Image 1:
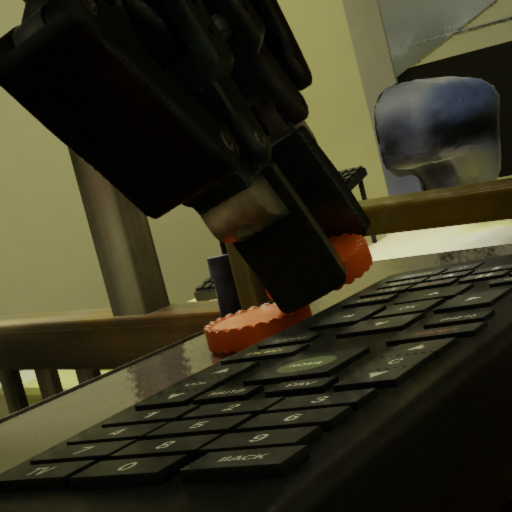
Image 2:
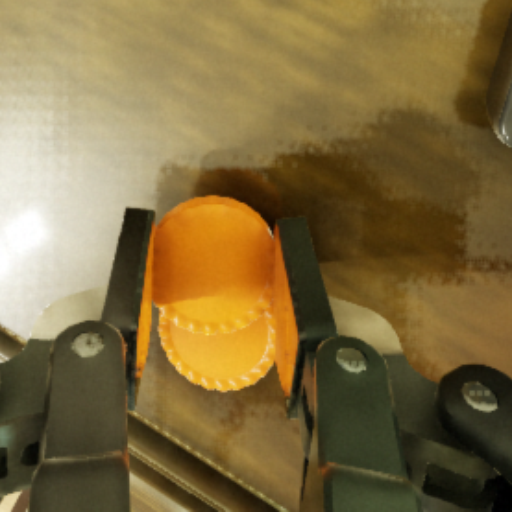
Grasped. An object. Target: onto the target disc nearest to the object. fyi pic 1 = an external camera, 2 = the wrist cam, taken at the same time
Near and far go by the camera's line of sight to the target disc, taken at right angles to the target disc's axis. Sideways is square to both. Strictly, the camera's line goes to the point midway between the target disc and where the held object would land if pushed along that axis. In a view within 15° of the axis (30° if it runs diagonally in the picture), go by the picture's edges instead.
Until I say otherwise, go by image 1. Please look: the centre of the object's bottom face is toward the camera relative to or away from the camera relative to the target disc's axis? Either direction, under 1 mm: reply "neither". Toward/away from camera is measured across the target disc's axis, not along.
toward
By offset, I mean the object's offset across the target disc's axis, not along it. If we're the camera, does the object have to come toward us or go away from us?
away from us
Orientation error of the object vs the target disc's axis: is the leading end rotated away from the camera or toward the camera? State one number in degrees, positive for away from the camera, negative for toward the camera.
10
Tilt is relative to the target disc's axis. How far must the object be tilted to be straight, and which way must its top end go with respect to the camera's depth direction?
10 degrees, top end away from the camera
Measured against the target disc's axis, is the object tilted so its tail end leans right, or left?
left
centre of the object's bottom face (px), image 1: (320, 278)
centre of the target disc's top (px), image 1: (255, 314)
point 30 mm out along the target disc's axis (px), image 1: (229, 215)
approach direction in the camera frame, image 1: [0.25, 0.96, 0.11]
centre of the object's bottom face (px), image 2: (212, 258)
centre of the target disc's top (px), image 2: (217, 331)
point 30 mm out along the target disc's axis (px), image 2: (193, 402)
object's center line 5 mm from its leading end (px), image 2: (212, 267)
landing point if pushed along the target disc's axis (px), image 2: (216, 249)
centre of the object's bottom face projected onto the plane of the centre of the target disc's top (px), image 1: (325, 299)
